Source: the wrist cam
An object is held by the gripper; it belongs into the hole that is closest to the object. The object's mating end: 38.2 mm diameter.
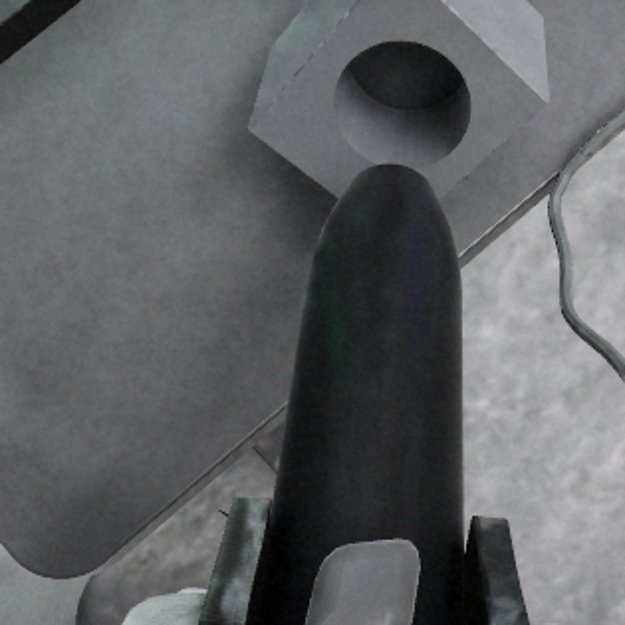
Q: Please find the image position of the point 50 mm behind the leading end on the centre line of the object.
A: (380, 327)
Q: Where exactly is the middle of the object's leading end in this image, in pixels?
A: (391, 200)
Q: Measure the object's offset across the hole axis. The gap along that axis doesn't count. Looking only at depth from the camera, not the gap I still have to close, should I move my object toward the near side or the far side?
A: Toward the near side.
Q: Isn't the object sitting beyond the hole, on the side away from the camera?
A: Yes
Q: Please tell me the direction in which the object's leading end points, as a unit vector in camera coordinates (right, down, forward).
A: [0.03, -0.80, 0.60]
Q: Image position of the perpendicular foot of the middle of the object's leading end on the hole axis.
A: (395, 167)
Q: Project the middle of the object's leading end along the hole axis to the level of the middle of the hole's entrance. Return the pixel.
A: (397, 142)
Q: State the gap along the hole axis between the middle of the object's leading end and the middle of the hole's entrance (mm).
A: 28.0 mm
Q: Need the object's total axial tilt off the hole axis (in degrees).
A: 1°
